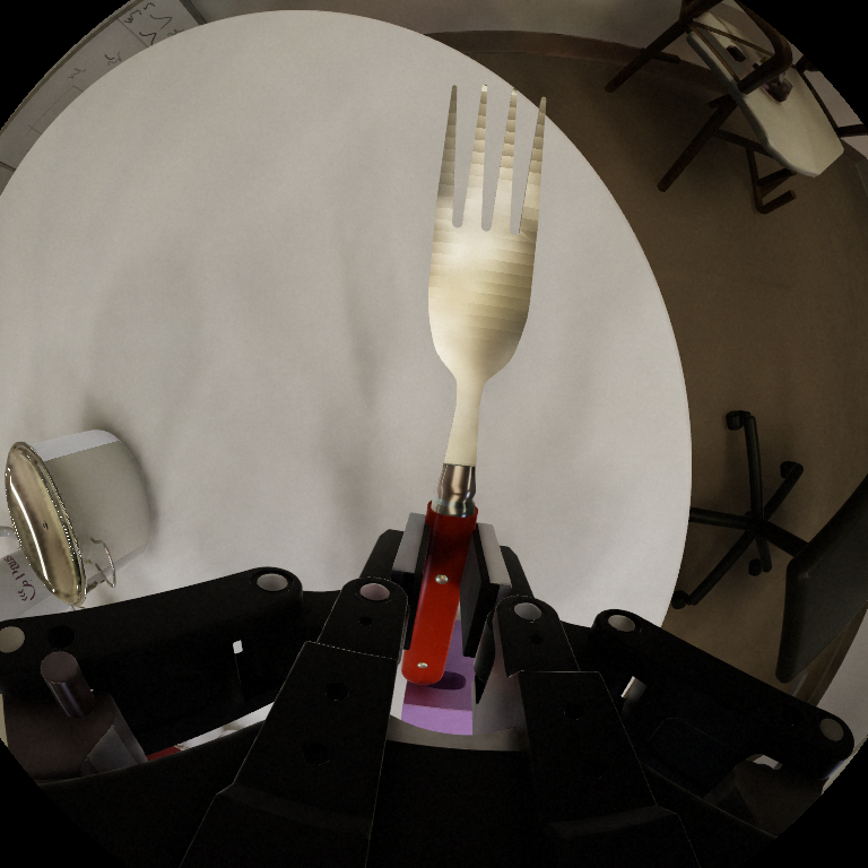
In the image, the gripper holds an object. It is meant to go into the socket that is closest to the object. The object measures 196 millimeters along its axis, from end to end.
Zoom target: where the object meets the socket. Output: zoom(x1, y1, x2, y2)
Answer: zoom(330, 550, 510, 730)
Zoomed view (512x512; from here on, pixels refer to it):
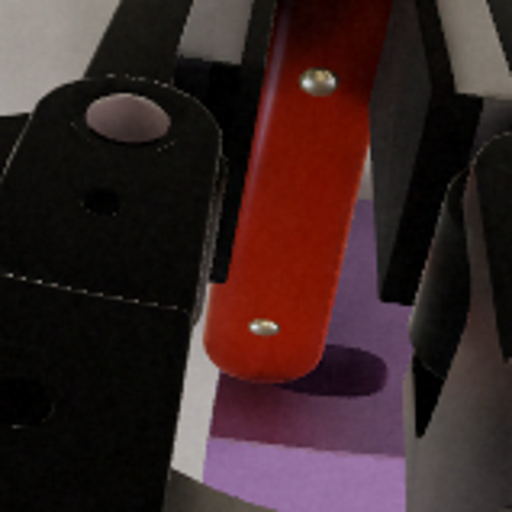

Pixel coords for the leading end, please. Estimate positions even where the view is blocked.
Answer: (258, 370)

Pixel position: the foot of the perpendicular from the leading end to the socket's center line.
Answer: (324, 367)

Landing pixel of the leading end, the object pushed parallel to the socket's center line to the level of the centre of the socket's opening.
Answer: (257, 372)

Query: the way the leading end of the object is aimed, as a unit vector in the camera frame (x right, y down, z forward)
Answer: [-0.10, 0.93, 0.35]

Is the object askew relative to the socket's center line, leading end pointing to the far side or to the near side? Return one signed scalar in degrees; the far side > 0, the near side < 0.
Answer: 11

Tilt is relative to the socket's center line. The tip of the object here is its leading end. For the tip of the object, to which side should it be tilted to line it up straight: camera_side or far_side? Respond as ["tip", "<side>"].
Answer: ["tip", "camera_side"]

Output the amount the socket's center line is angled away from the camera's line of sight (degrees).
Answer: 42 deg

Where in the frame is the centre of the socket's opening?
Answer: (324, 369)

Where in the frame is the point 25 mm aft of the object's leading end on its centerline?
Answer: (273, 280)

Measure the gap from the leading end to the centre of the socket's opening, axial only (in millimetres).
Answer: 1 mm

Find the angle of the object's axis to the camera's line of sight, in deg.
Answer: 31 deg

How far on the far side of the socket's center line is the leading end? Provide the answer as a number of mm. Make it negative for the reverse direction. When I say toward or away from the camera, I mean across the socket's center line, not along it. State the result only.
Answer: -3

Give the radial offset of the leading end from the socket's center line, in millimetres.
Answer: 10 mm
